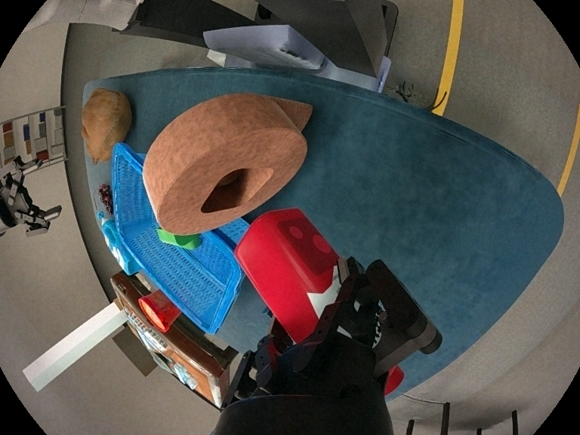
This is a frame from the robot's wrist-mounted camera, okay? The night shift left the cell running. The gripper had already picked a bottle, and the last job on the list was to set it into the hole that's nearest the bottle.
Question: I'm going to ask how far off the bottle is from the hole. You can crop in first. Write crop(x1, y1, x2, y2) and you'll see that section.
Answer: crop(150, 85, 500, 435)
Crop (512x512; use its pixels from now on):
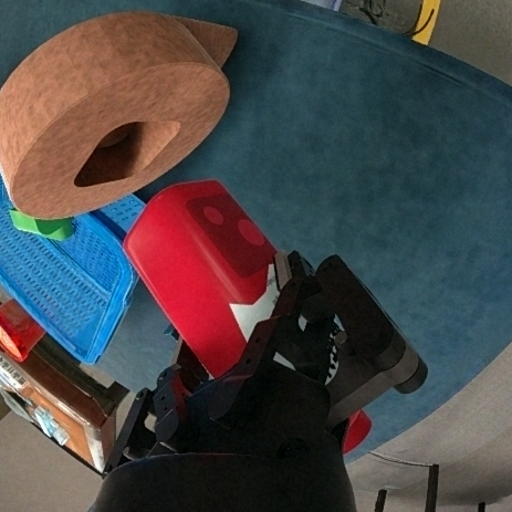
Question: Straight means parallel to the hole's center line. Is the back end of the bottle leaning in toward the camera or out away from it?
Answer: toward
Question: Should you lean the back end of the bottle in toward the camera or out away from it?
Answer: away
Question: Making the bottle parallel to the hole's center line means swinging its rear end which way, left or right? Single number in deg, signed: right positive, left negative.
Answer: -4
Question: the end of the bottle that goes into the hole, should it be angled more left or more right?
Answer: right
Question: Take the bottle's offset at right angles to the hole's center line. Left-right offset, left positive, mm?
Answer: -4.1 mm
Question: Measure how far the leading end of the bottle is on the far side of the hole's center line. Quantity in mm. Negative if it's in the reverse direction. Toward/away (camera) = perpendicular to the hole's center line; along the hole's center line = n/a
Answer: 14.1
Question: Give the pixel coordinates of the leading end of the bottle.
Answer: (169, 212)
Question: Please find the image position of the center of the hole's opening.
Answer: (127, 154)
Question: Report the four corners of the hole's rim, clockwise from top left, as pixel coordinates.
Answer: (113, 122), (189, 120), (137, 176), (66, 191)
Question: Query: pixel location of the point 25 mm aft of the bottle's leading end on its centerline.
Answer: (193, 243)
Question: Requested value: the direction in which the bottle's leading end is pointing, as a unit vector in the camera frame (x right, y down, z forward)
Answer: [-0.59, -0.73, 0.35]
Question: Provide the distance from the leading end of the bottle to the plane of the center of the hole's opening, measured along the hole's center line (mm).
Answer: 41.4
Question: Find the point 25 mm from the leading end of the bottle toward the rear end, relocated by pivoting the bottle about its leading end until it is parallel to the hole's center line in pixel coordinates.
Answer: (191, 246)
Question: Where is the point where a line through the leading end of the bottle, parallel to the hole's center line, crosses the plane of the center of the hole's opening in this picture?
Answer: (137, 158)
